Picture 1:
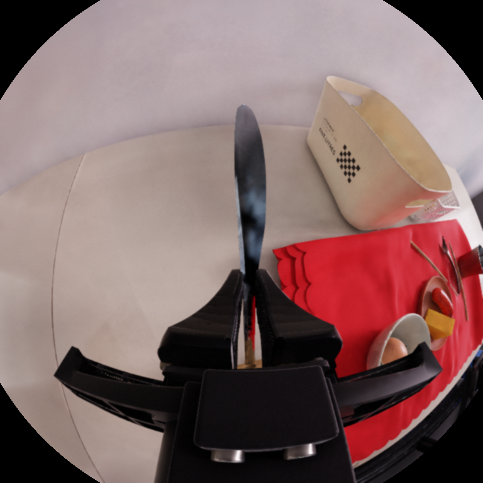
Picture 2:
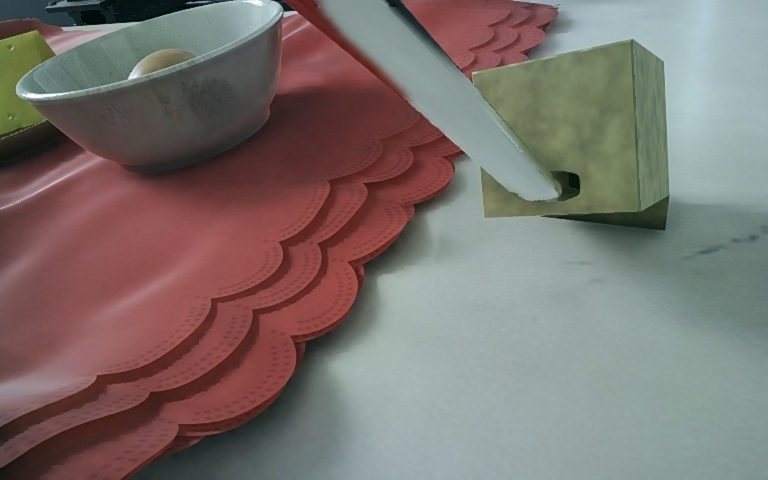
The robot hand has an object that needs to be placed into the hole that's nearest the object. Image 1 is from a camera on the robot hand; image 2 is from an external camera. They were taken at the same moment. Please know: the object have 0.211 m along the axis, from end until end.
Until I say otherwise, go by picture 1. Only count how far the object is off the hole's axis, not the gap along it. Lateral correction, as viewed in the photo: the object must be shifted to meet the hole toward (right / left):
Left

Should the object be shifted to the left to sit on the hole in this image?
Yes

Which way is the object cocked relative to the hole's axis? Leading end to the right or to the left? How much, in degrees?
Left, 0.4°

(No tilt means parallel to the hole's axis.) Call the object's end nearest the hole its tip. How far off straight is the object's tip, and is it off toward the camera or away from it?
18.7°, away from the camera

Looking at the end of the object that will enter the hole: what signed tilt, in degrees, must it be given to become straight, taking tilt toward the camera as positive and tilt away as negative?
18.7°

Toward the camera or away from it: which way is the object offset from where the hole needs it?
Away

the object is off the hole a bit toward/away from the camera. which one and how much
away, 1.6 mm

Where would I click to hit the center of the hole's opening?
(249, 366)

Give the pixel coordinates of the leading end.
(249, 363)

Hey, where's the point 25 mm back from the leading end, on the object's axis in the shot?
(249, 351)

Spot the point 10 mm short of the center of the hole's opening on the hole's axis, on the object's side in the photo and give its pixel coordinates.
(249, 360)

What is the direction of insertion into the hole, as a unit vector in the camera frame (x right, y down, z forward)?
[0.03, 0.99, 0.13]

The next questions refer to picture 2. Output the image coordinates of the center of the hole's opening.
(550, 186)

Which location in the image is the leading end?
(540, 193)

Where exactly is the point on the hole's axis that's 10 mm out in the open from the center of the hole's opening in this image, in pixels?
(536, 189)

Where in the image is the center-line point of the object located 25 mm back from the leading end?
(509, 164)

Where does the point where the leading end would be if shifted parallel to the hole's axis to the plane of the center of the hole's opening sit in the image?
(545, 192)

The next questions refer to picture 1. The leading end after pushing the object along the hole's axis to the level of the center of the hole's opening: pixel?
(249, 365)

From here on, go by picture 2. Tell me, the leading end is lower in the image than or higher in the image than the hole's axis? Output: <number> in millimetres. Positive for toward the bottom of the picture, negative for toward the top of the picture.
1.1

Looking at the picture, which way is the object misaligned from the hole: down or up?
Down

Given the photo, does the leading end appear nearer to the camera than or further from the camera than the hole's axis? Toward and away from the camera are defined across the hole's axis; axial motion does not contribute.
Further

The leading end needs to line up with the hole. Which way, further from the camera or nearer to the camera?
Nearer
